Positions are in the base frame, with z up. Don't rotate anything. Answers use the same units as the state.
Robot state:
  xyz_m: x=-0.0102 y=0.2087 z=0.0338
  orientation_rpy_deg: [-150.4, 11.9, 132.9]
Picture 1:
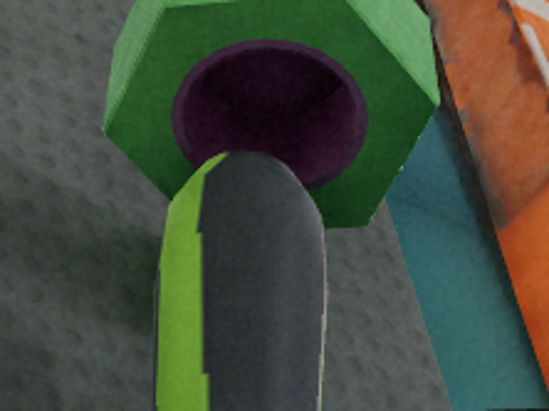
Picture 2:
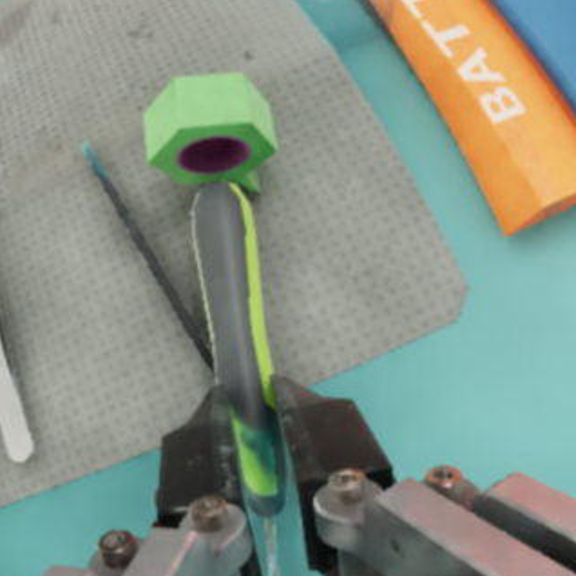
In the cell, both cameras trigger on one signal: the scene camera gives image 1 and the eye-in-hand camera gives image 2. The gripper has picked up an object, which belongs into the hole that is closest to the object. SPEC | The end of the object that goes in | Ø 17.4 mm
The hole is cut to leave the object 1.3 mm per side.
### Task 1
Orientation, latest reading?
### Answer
[-150.4, 11.9, 132.9]
